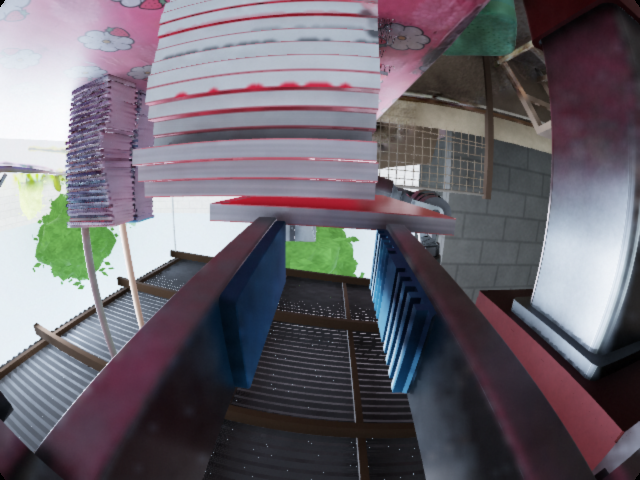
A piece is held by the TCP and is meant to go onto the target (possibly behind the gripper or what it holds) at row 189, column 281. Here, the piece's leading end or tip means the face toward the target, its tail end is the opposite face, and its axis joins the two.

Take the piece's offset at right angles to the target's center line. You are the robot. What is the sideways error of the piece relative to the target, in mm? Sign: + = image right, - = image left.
+27.2 mm
